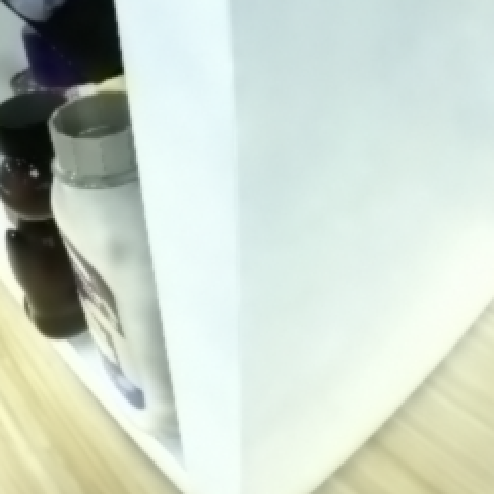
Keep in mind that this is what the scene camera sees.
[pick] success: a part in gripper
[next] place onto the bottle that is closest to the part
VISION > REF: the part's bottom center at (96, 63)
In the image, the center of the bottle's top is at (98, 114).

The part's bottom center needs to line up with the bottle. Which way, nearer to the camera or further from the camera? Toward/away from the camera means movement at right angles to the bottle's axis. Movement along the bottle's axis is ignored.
further
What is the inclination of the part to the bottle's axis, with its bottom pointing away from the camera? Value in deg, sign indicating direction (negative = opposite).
-5.3
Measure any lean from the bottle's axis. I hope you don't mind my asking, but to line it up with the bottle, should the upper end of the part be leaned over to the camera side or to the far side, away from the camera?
Camera side
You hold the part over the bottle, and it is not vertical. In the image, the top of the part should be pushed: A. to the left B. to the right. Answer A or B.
B
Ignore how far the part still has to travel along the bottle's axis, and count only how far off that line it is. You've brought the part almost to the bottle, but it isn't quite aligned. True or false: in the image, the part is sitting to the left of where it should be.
False
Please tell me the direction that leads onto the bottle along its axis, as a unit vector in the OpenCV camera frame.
[0.09, 0.85, 0.52]
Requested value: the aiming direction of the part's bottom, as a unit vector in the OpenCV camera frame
[0.18, 0.88, 0.44]
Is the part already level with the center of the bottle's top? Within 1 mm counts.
no
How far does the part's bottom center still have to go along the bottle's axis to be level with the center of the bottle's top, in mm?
22.5 mm
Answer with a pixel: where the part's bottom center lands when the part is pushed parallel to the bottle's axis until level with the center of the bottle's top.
(105, 124)
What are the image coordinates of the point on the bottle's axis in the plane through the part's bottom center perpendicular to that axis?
(89, 55)
